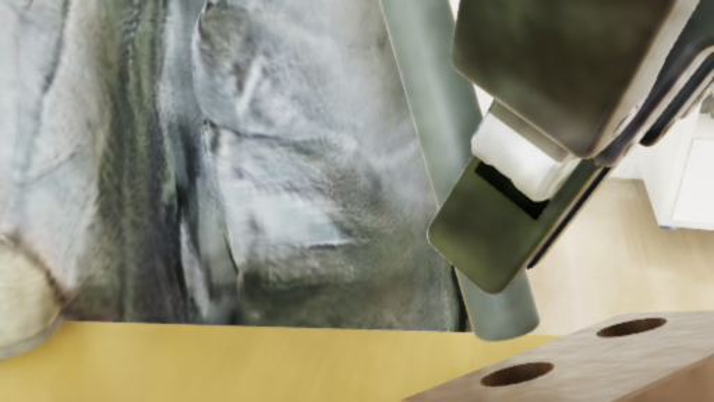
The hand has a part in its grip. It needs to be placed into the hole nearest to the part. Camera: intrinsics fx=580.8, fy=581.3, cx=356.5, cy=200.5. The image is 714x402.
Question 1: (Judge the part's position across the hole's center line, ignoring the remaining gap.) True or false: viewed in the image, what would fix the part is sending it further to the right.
False

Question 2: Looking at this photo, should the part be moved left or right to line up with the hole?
It should be moved left.

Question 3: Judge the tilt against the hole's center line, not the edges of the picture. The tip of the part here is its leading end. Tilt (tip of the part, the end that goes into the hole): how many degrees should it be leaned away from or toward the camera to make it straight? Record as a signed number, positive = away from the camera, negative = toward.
-5°
